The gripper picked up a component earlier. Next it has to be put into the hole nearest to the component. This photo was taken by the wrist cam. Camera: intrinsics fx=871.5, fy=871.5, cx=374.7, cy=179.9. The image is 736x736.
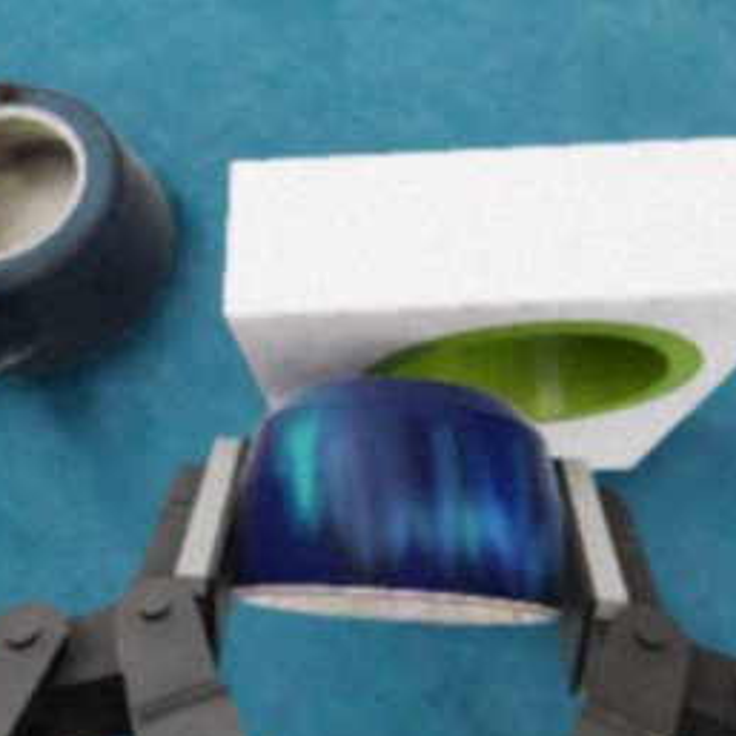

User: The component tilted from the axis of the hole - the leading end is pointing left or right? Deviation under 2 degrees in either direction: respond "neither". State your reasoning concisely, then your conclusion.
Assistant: Leading end at [402, 411]
30 mm back along its center line: [395, 569]
If it were straight, that would be at [410, 569]
The difference has a component of 15.5 px left
At about 5.27 px/mm, that's 15.5 / 5.27 = 2.9 mm
Its rear end leans asin(2.9 / 30) = 6° that way, so its leading end points right
Answer: right
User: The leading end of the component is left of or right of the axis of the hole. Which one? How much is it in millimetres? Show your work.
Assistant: Leading end at [402, 411], hole at [525, 382]
Gap along the axis ≈ 10.4 mm
Pushed straight in, it lands at [399, 362]
Its miss has a component of 123.4 px left
Scale that way ≈ 4.53 px/mm
Offset = 123.4 / 4.53 = 27.2 mm
Answer: 27.2 mm left
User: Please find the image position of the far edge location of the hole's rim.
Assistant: [521, 418]
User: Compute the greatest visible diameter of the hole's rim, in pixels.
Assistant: 286
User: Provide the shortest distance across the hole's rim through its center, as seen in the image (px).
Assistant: 83
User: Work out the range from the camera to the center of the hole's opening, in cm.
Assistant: 20.9 cm
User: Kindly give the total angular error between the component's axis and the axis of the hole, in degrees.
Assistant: 6
